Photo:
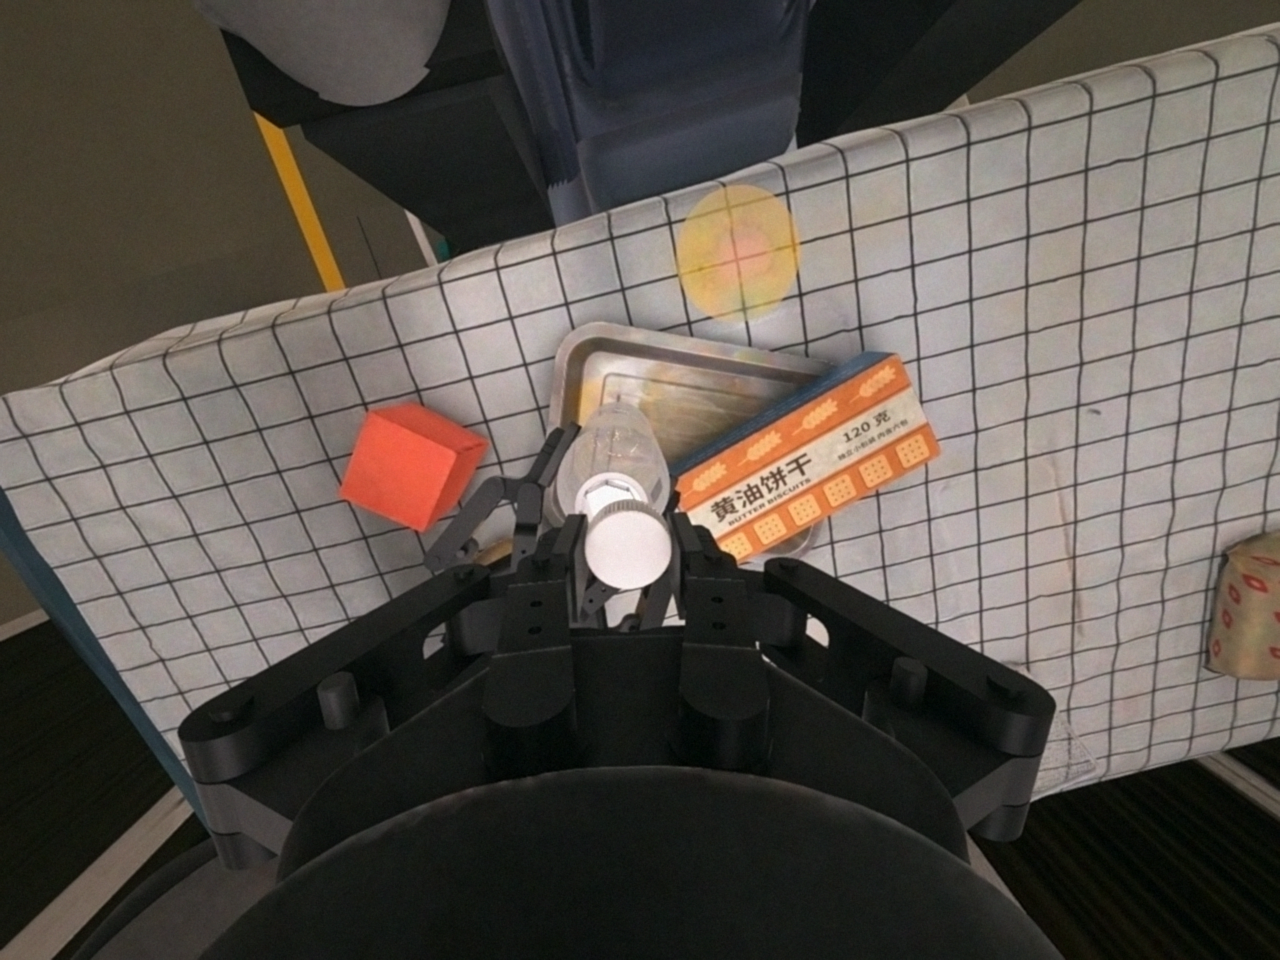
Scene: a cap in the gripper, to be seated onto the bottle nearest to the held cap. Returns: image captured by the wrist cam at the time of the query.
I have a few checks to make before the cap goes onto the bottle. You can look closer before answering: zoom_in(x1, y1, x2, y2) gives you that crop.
zoom_in(540, 440, 700, 600)
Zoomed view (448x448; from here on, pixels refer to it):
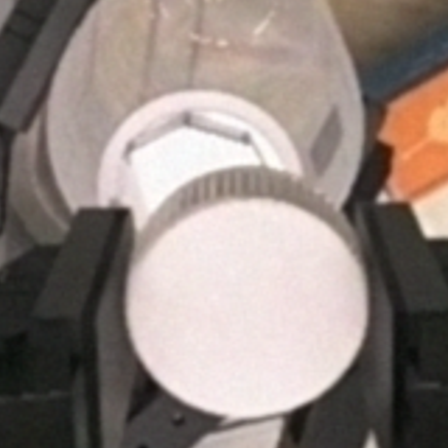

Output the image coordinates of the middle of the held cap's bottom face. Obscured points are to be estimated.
(246, 271)

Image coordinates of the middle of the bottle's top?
(192, 213)

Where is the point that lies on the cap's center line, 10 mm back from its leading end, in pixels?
(247, 303)

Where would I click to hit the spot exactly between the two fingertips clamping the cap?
(246, 294)

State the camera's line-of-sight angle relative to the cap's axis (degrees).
22°

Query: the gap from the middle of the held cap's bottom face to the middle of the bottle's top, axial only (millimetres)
14 mm

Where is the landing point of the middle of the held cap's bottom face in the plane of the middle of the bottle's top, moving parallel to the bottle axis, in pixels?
(245, 234)

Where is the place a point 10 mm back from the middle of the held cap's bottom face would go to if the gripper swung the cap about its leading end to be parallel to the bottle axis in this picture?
(247, 303)

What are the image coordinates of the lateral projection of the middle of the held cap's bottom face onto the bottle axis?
(188, 249)

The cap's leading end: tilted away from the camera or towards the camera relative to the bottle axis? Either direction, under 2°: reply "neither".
neither

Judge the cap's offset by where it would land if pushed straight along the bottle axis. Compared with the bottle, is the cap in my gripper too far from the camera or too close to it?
It's too far from the camera.

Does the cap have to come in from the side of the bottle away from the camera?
Yes

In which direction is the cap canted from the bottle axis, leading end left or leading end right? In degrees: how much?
0°
